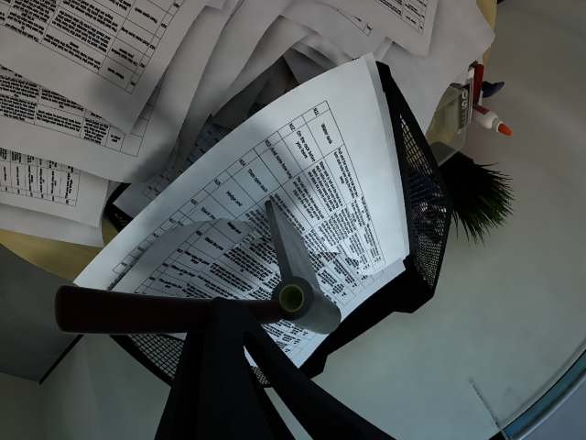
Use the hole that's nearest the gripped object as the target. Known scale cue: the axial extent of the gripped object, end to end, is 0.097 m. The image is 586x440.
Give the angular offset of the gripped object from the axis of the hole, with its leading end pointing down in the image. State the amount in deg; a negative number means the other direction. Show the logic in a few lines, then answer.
Leading end at (274, 311)
50 mm back along its center line: (196, 314)
If it were straight, that would be at (207, 278)
The difference has a component of 36.5 px down in the image
At about 2.89 px/mm, that's 36.5 / 2.89 = 12.6 mm
Its rear end leans asin(12.6 / 50) = 15° that way, so its leading end points up in the image
Answer: -15

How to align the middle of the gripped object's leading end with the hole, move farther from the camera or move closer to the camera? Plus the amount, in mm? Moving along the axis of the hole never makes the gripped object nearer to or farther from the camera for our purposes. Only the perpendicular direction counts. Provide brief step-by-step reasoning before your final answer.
Leading end at (274, 311), hole at (291, 297)
Gap along the axis ≈ 1.1 mm
Pushed straight in, it lands at (275, 311)
Its miss has a component of 7.5 px farther from the camera
Scale that way ≈ 1.82 px/mm
Offset = 7.5 / 1.82 = 4.1 mm
Answer: 4.1 mm closer
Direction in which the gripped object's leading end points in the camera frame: [0.46, 0.24, 0.85]
